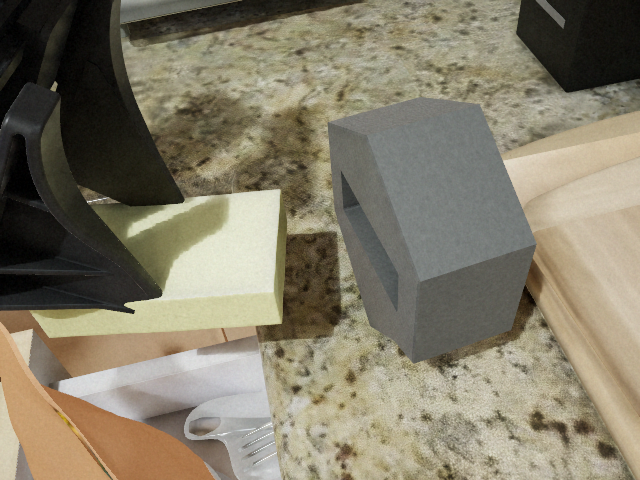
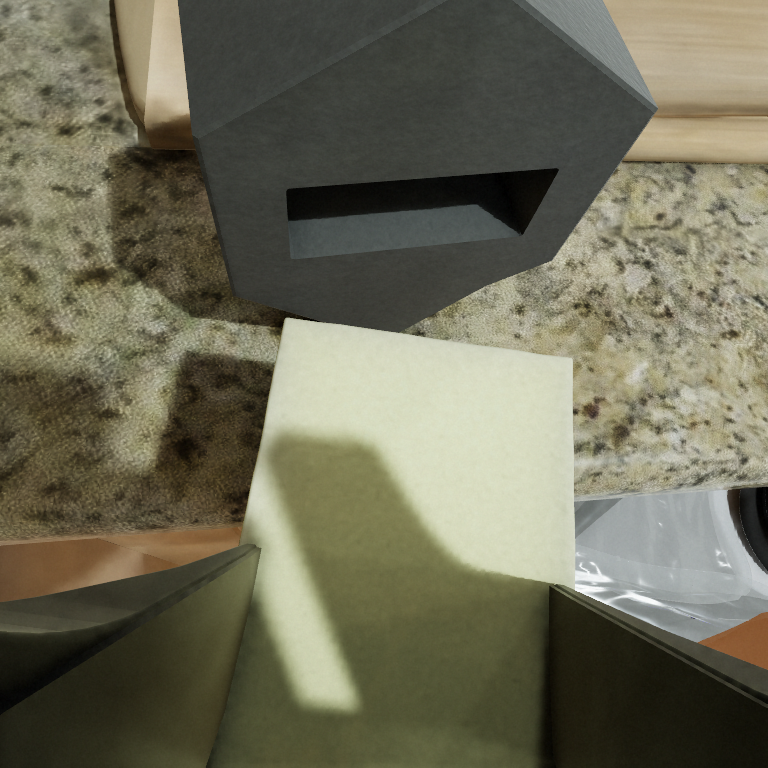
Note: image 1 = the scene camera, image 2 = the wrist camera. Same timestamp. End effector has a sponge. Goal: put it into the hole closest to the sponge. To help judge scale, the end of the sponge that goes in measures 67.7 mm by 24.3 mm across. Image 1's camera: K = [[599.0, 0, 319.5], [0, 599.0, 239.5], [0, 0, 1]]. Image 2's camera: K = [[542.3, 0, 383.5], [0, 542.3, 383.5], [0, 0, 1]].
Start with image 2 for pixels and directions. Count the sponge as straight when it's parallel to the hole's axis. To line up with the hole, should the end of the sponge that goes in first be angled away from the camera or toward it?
toward

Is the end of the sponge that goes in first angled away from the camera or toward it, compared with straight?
away

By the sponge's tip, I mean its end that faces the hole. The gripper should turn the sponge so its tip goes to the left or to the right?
So the tip goes to the left.

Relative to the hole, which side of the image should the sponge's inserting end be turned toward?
Left

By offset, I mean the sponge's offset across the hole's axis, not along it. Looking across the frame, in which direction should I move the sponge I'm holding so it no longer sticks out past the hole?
To the right.

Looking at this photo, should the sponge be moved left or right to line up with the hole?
It should be moved right.

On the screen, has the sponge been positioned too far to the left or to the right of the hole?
It has been positioned too far to the left.

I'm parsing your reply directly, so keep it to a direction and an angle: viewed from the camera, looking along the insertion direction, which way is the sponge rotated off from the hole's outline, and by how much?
counterclockwise 3°
